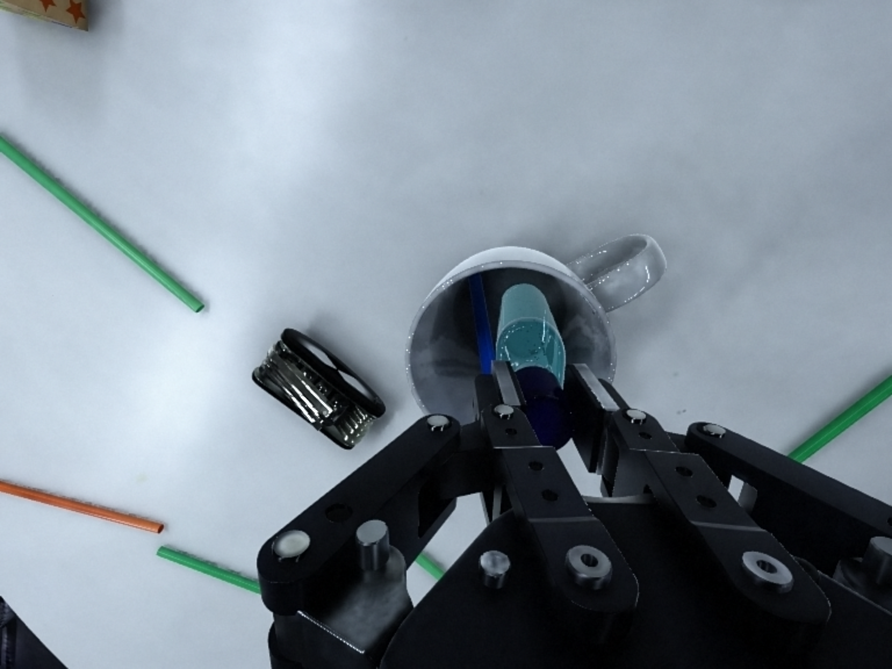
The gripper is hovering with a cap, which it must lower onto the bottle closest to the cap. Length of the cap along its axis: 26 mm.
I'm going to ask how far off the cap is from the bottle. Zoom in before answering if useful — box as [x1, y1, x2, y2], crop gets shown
[460, 330, 590, 460]
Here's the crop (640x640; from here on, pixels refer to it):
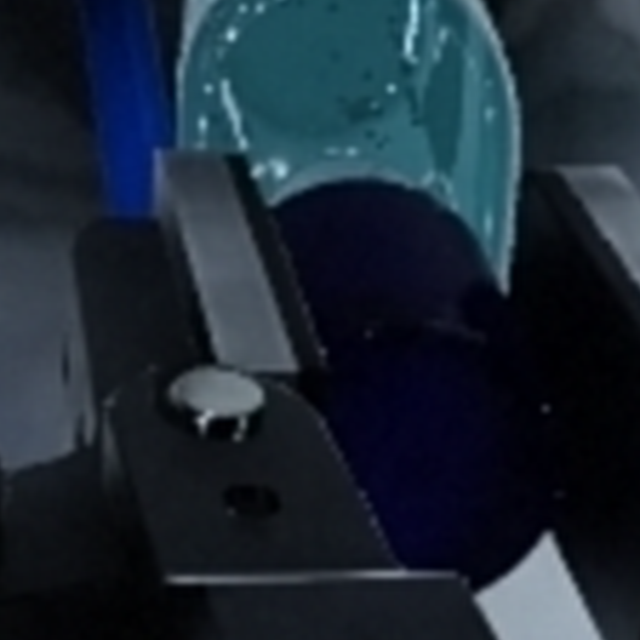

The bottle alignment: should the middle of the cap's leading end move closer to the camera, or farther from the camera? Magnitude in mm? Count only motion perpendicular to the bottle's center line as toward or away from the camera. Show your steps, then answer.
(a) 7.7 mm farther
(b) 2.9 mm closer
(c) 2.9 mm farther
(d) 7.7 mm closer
Leading end at (354,303), bottle at (349,238)
Gap along the axis ≈ 19.3 mm
Pushed straight on, it lands at (344,209)
Its miss has a component of 29.9 px closer to the camera
Scale that way ≈ 10.29 px/mm
Offset = 29.9 / 10.29 = 2.9 mm
Answer: c

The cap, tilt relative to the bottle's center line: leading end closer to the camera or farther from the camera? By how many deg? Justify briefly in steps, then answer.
Leading end at (354,303)
20 mm back along its center line: (388,430)
If it were straight, that would be at (366,423)
The difference has a component of 8.4 px farther from the camera
At about 12.37 px/mm, that's 8.4 / 12.37 = 0.7 mm
Its tail end leans asin(0.7 / 20) = 2° that way, so its leading end points closer to the camera
Answer: closer, 2°

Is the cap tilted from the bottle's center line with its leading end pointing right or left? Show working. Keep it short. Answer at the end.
Leading end at (354,303)
20 mm back along its center line: (388,430)
If it were straight, that would be at (366,423)
The difference has a component of 21.5 px right
At about 14.08 px/mm, that's 21.5 / 14.08 = 1.5 mm
Its tail end leans asin(1.5 / 20) = 4° that way, so its leading end points left
Answer: left
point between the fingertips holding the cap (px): (360,294)
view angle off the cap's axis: 28°
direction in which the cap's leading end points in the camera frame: [0.06, -0.34, 0.94]
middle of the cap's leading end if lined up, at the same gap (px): (359,335)
